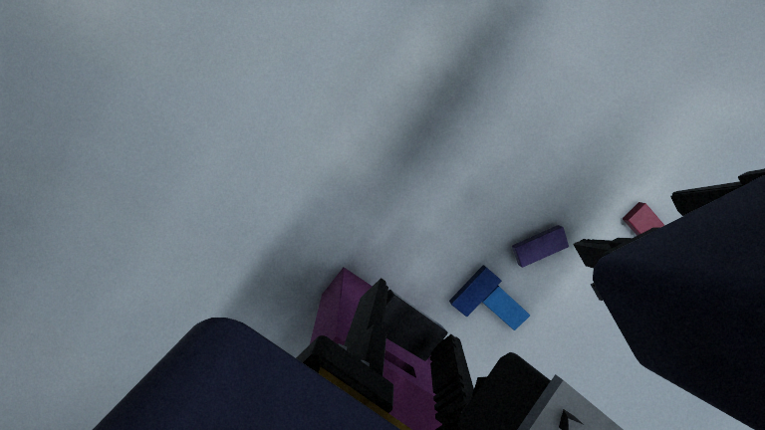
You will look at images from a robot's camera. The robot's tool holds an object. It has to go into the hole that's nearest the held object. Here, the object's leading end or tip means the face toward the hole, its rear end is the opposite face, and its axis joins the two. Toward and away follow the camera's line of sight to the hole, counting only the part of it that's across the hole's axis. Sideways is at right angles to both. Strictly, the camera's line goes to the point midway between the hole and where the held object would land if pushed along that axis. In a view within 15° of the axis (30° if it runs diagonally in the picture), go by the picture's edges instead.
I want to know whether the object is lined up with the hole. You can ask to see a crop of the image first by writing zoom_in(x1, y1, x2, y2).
zoom_in(290, 250, 470, 430)
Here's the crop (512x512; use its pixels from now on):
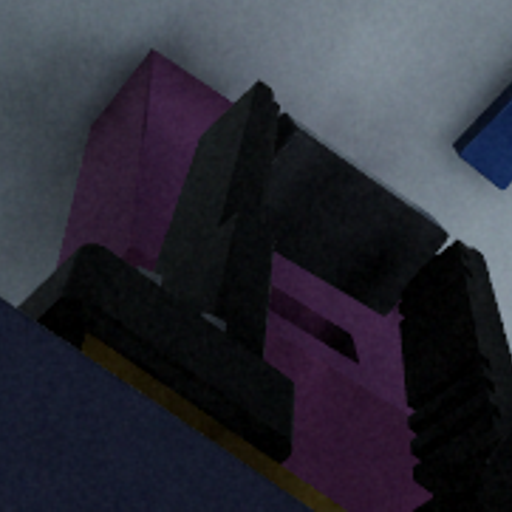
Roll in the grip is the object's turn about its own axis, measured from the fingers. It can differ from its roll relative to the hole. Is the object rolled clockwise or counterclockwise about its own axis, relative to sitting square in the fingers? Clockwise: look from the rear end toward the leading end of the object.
counterclockwise
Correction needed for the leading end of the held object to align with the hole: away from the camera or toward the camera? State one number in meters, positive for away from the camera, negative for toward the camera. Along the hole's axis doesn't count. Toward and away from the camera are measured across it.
0.0151
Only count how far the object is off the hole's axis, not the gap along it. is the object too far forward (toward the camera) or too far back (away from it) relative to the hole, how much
too far forward, 15.1 mm
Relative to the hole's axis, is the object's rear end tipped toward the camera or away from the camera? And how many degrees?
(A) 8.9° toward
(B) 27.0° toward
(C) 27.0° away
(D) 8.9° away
D
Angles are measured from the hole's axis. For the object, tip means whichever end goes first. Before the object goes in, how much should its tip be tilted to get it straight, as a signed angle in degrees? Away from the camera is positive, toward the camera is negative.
+8.9°
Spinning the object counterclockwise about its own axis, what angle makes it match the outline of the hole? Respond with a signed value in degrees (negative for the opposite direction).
-13.5
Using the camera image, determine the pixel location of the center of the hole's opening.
[270, 296]
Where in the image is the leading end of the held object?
[301, 261]
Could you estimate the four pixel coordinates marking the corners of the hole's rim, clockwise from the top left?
[179, 226], [352, 335], [360, 365], [178, 253]
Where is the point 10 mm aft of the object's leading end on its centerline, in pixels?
[337, 217]
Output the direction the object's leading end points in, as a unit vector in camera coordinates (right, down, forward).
[-0.64, 0.77, -0.04]
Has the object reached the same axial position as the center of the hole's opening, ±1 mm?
no
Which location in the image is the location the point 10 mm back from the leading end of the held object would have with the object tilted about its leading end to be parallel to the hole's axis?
[336, 220]
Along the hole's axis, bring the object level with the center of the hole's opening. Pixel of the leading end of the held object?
[245, 327]
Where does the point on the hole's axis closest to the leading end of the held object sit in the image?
[320, 236]
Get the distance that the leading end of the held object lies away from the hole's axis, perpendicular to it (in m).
0.0151 m
